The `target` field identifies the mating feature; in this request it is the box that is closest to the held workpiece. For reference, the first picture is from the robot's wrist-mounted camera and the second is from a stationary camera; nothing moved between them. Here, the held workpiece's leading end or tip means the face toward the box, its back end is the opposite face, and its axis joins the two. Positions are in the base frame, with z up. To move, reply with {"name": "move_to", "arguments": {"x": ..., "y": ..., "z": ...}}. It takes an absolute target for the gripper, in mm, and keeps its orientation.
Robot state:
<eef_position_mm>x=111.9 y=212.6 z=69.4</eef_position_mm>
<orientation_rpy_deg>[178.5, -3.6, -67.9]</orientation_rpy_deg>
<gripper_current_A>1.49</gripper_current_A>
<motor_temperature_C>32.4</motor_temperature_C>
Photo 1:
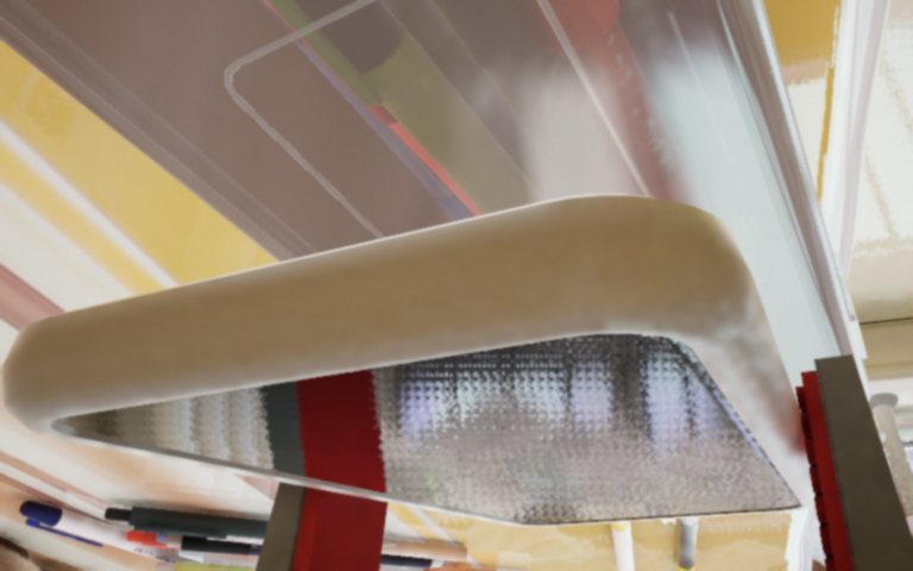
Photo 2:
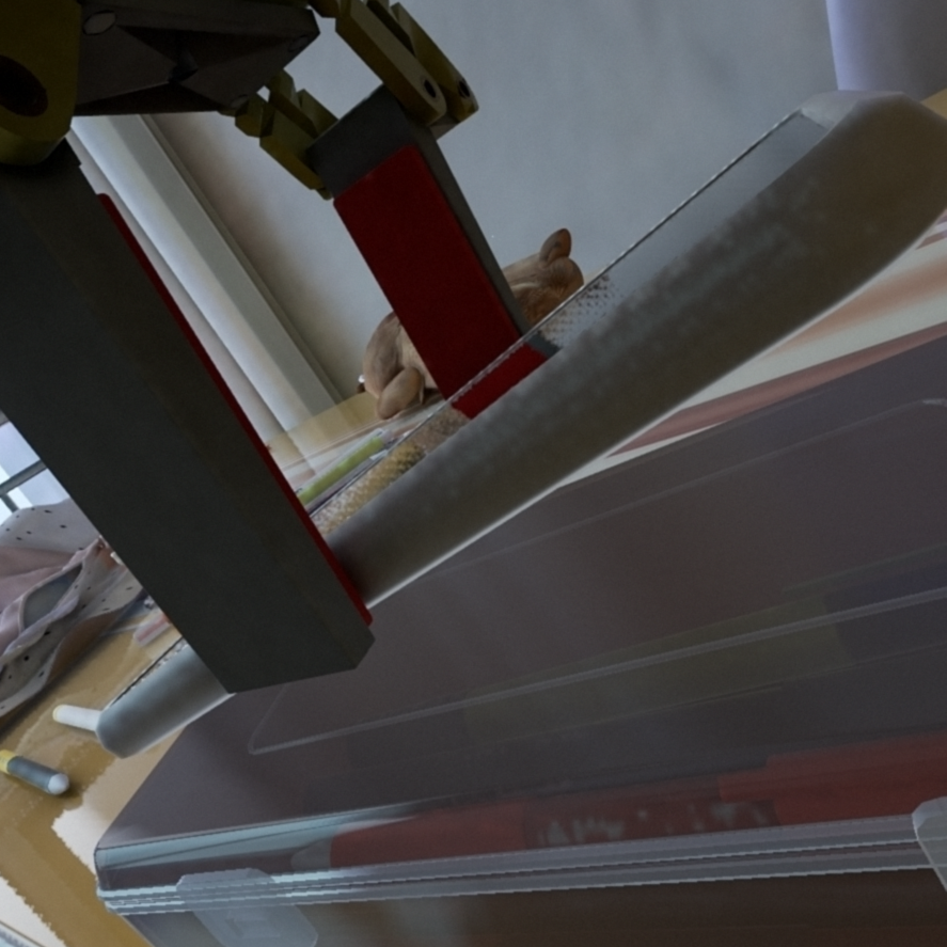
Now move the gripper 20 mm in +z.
{"name": "move_to", "arguments": {"x": 111.9, "y": 212.6, "z": 89.4}}
